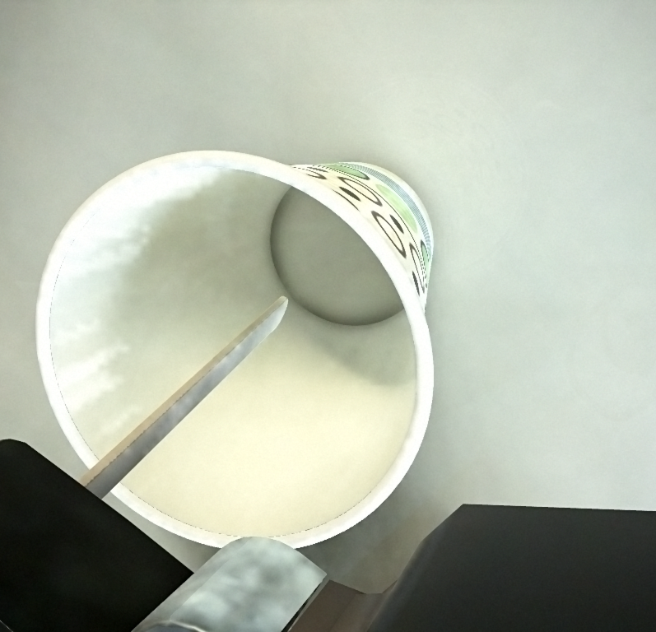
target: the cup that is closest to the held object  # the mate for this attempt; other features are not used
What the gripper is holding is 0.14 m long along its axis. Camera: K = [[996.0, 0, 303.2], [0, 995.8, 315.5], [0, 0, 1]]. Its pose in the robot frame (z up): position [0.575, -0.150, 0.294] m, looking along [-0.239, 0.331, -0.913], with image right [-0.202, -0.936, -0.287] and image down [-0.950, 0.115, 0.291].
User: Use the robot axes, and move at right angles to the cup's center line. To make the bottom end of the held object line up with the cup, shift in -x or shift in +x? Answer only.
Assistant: -x
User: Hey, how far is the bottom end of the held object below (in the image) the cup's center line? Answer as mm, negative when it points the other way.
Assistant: -16
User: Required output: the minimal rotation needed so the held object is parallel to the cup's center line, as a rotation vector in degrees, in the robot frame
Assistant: [0, 0, 0]
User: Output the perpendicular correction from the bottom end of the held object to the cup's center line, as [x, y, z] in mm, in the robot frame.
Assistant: [-11.9, 18.5, 0.0]
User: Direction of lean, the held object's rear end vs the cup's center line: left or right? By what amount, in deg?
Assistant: 0 deg
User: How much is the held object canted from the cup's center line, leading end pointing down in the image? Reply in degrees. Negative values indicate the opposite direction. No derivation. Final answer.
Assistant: 0
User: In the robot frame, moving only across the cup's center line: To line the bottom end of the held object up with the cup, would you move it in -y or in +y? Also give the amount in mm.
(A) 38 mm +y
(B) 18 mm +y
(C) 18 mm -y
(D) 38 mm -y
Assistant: B
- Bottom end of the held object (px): (283,307)
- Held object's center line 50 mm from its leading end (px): (177,407)
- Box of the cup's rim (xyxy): [44, 166, 416, 542]
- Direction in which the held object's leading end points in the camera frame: [0.29, -0.30, 0.91]
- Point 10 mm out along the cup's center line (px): (202,382)
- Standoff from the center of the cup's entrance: 6 mm
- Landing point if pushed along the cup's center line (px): (292,298)
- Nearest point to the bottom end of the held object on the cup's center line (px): (209,375)
